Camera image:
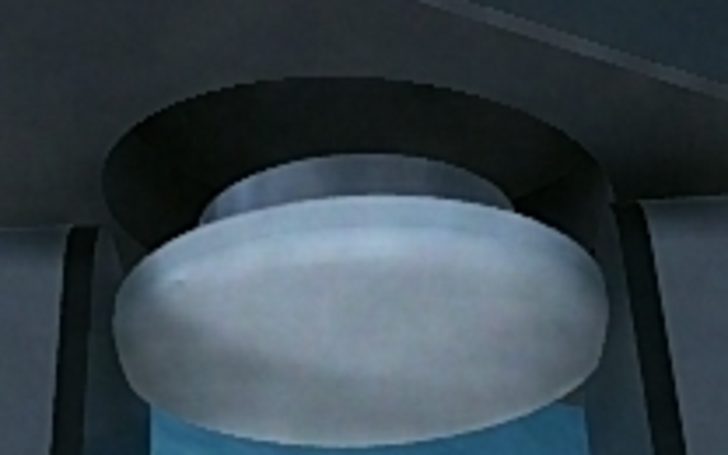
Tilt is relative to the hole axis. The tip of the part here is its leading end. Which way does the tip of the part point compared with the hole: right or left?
Left
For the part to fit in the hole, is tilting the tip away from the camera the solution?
No
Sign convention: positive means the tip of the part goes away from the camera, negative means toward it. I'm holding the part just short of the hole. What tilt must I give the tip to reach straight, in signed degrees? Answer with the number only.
-2
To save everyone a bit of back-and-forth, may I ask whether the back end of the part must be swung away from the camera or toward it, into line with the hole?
Away
